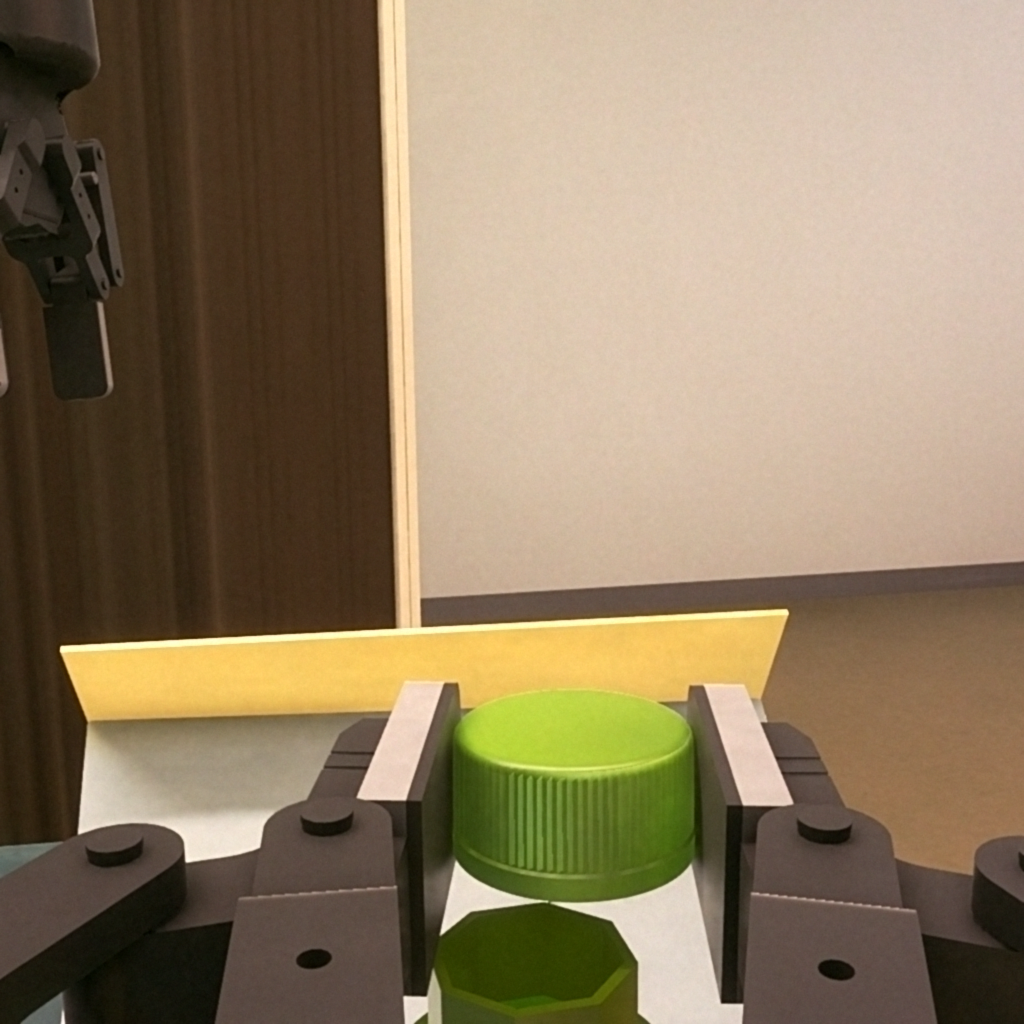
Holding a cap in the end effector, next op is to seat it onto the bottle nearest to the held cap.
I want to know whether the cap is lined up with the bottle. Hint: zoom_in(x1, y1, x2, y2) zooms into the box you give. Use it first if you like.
zoom_in(280, 544, 760, 1024)
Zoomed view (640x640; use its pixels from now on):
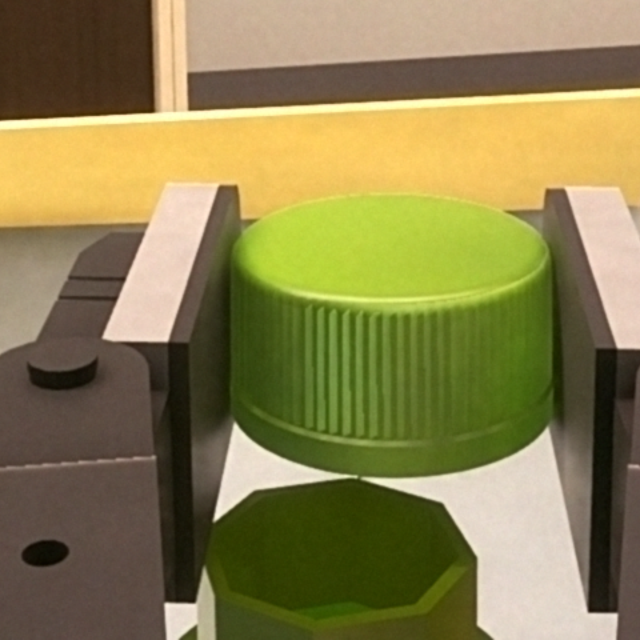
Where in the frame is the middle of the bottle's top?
(334, 547)
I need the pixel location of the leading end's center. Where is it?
(391, 401)
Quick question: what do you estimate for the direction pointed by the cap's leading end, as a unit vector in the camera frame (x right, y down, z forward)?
[0.01, 0.98, 0.18]
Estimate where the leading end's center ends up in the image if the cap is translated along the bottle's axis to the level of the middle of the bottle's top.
(391, 478)
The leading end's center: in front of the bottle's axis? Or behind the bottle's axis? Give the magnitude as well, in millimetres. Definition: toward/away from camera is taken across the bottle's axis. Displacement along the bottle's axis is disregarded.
12.2 mm behind
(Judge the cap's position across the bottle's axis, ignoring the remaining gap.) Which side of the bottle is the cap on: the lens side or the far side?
the far side
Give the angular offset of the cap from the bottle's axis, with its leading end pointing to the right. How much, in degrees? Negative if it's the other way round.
0
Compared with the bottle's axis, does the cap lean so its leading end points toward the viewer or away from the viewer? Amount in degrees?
0°
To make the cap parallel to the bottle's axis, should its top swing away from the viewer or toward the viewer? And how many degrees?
0°
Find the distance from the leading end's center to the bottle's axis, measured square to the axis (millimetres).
13.2
